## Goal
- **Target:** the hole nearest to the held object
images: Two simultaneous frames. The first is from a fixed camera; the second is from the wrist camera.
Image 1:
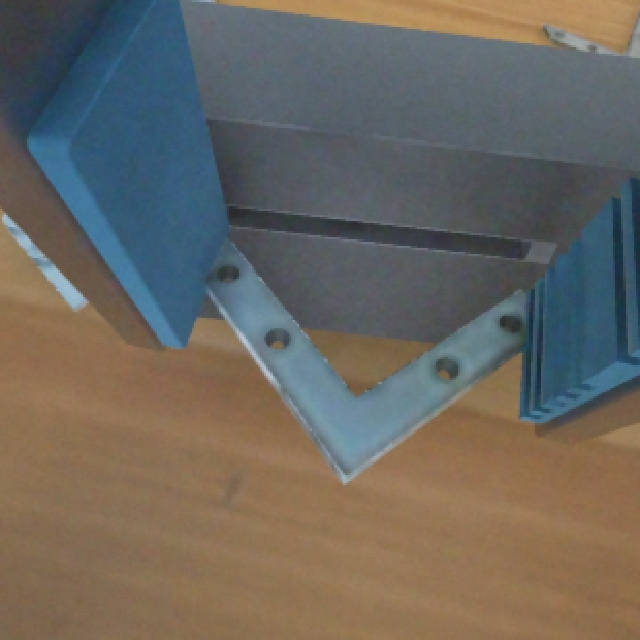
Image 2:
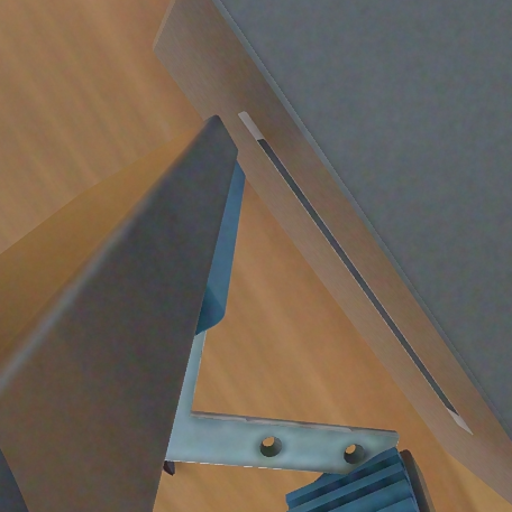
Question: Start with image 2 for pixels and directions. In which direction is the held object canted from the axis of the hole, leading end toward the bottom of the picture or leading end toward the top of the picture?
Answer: down
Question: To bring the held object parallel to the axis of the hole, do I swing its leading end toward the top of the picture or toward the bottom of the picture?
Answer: up
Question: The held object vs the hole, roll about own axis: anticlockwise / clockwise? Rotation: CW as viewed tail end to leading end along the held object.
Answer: clockwise
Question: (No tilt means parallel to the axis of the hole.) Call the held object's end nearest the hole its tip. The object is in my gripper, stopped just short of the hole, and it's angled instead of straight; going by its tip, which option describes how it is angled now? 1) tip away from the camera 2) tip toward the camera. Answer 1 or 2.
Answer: 2
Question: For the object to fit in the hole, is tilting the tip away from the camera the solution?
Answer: Yes
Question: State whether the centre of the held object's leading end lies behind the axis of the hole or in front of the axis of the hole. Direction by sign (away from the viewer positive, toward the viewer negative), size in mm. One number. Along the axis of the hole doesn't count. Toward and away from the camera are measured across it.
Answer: 0.1
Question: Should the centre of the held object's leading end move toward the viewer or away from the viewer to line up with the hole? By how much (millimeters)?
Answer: 0.1 mm toward
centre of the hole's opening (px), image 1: [377, 233]
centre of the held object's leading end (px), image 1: [374, 266]
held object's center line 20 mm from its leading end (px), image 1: [359, 372]
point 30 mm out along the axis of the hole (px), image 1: [369, 380]
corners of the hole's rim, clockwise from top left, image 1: [222, 205], [532, 241], [524, 260], [224, 225]
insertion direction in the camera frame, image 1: [0.05, -0.67, 0.74]
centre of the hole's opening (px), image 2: [365, 287]
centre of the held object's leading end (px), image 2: [323, 319]
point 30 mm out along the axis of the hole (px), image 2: [209, 415]
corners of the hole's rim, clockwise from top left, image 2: [256, 139], [264, 138], [460, 417], [446, 407]
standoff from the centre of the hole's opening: 7.9 mm
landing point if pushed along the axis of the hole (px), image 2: [363, 286]
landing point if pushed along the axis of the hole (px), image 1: [375, 234]
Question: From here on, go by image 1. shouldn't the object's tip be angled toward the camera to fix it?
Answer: no
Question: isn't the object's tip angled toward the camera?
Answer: yes
